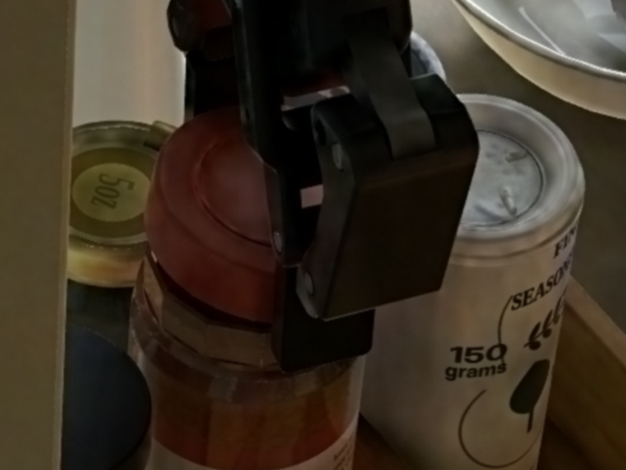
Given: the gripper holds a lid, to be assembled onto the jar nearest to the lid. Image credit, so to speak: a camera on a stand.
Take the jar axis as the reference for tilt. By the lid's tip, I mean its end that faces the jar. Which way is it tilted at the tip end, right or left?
left
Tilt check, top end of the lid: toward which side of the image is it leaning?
Right
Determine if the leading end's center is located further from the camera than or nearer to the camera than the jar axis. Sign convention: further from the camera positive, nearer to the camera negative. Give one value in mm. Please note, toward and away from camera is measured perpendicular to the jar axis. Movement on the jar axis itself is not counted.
0
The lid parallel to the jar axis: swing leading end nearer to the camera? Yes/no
No
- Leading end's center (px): [266, 234]
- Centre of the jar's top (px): [255, 250]
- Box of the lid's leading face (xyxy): [144, 147, 388, 325]
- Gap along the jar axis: 5 mm
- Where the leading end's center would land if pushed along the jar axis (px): [265, 249]
